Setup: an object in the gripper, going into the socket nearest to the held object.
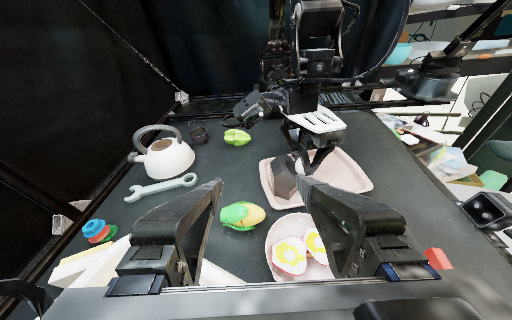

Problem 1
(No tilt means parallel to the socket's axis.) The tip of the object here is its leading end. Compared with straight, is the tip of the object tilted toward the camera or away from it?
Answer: The tip is tilted 12° toward the camera.
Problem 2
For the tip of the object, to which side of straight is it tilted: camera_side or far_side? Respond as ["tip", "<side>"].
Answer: ["tip", "camera_side"]
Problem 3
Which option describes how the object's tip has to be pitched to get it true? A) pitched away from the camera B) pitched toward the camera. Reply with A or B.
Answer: A
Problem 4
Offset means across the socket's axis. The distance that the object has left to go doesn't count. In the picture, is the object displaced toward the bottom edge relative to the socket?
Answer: Yes
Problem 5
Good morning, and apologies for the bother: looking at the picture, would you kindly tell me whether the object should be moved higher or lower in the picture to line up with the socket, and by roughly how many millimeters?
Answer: Higher, by 10.1 mm
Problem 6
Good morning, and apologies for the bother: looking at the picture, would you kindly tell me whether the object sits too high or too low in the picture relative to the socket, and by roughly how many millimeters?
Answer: Too low, by 10.1 mm
